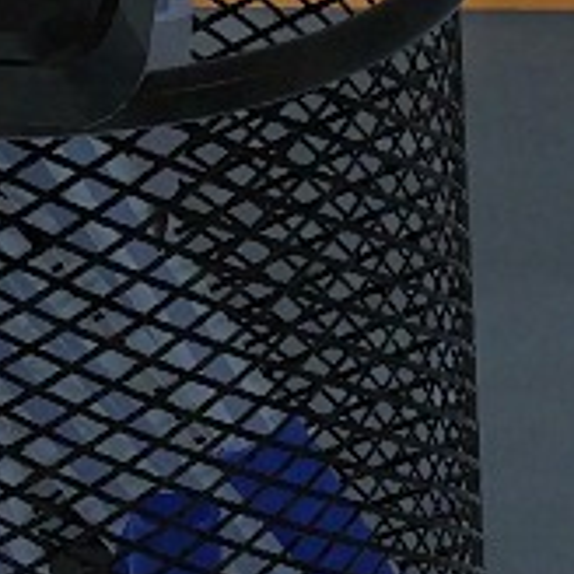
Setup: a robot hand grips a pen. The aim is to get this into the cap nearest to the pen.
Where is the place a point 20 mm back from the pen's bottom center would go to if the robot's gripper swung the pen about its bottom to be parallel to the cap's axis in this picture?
(152, 59)

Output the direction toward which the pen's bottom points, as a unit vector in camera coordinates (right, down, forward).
[0.00, 0.87, 0.49]

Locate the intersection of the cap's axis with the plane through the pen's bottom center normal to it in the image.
(165, 273)

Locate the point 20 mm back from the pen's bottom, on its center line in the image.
(156, 57)

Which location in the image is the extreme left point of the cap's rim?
(136, 512)

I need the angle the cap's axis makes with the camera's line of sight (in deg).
62°

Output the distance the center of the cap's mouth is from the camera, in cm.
40.3 cm

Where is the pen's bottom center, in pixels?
(159, 250)

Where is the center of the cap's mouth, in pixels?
(174, 511)

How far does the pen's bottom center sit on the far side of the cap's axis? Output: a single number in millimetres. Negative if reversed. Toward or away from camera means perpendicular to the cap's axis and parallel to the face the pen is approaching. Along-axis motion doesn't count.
5.4

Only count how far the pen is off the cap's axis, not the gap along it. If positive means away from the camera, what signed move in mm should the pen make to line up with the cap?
-5.4 mm

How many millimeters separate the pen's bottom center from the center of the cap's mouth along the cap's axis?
26.3 mm

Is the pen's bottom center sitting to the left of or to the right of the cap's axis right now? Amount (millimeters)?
left, 0.4 mm

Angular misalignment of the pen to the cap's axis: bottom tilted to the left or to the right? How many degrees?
left, 1°

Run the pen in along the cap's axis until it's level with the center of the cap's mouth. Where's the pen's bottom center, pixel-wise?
(169, 486)
